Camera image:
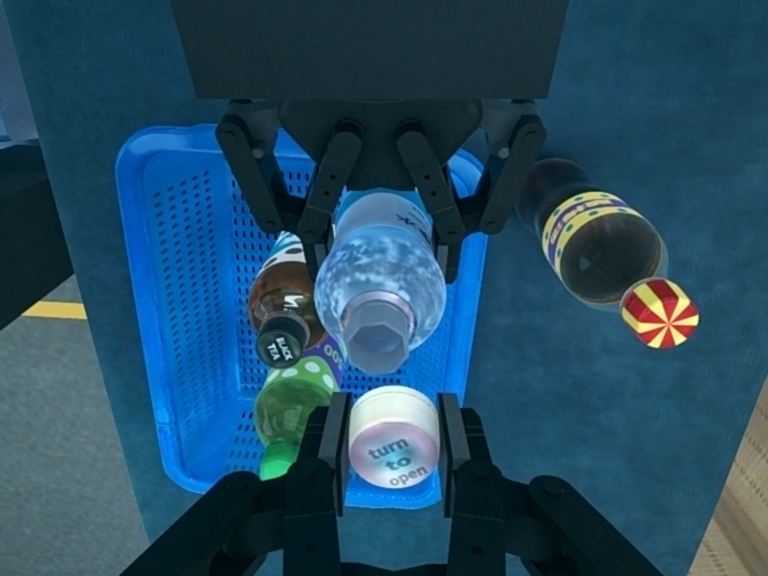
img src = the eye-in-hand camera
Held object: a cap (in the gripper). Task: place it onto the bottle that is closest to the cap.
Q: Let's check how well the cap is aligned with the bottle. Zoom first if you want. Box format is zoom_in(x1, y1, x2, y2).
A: zoom_in(300, 240, 550, 490)
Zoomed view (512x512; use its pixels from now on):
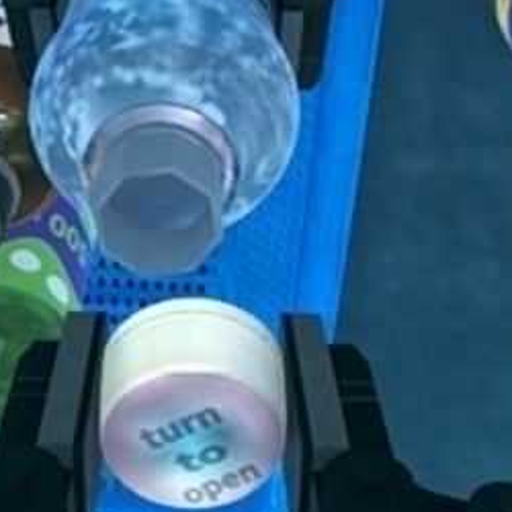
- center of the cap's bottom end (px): [192, 372]
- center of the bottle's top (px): [157, 223]
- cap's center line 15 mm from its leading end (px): [192, 435]
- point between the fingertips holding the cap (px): [192, 379]
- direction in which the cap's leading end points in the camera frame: [0.02, -0.44, 0.90]
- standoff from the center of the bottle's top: 28.8 mm
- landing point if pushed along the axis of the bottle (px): [193, 272]
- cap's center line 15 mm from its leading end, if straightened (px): [192, 436]

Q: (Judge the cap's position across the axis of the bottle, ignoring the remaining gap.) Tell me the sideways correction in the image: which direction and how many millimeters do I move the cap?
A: Left, 7.1 mm

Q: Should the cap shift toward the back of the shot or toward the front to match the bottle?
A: Toward the front

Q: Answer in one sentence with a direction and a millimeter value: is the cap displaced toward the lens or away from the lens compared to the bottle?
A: It is displaced 11.0 mm away from the lens.

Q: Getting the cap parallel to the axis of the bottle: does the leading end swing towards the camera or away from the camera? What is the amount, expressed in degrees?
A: towards, 0.2°
